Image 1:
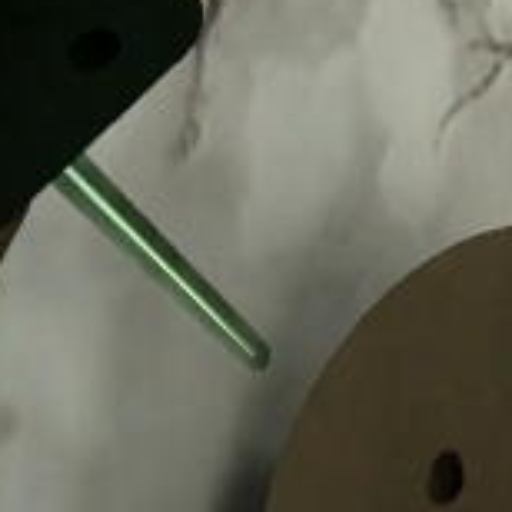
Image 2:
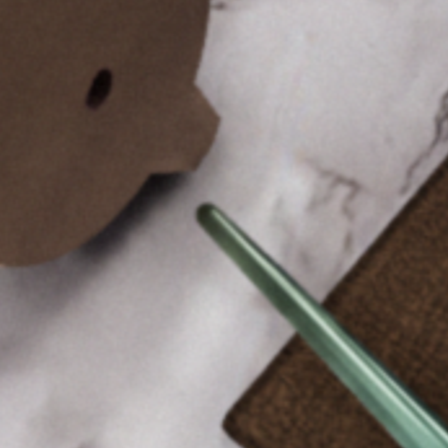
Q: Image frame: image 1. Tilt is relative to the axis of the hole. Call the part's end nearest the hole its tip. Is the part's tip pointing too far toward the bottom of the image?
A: Yes
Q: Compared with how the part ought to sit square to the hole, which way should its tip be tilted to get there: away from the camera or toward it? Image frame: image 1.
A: Away from the camera
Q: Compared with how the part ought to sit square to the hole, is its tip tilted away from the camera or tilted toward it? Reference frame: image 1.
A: Toward it
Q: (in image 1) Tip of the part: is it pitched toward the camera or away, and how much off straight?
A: Toward, 9°
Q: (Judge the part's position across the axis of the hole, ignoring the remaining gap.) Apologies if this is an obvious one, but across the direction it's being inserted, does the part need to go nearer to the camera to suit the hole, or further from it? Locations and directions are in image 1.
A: nearer
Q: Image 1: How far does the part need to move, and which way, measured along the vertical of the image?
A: 0.9 mm toward the bottom
